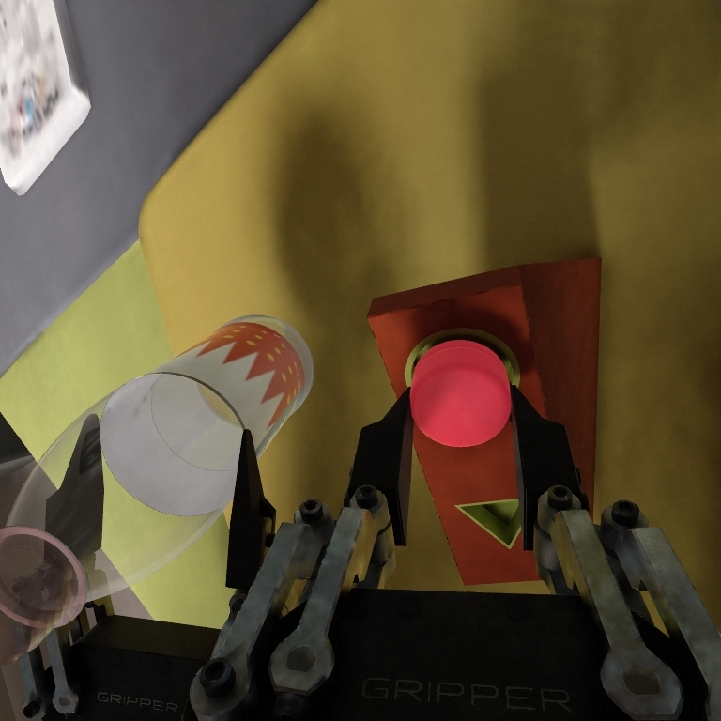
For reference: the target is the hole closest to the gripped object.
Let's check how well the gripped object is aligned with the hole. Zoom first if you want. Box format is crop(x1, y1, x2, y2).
crop(380, 260, 550, 430)
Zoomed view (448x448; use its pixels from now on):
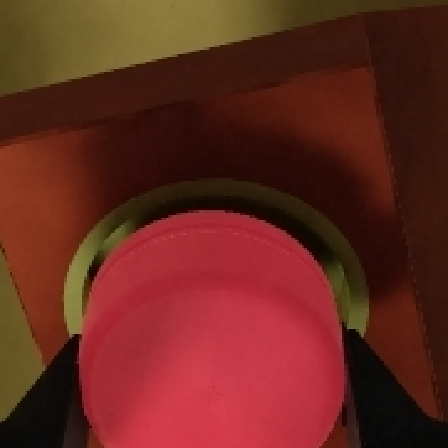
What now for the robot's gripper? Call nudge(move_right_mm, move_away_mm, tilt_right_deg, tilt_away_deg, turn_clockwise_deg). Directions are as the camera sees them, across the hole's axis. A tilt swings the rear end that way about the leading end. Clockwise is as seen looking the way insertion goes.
nudge(0.5, 2.2, 0, 4, 0)
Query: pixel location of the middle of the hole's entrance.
[213, 309]
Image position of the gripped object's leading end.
[209, 318]
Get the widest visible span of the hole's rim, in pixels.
269 px
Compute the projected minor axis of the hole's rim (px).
217 px
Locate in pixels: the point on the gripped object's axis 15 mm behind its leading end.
[209, 382]
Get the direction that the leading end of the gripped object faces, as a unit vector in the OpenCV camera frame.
[0.16, -0.48, 0.86]
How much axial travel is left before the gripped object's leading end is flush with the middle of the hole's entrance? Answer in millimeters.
5.3 mm
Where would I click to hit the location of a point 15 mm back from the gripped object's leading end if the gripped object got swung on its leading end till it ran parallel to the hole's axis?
[208, 389]
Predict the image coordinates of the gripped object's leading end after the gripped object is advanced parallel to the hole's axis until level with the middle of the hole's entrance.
[210, 295]
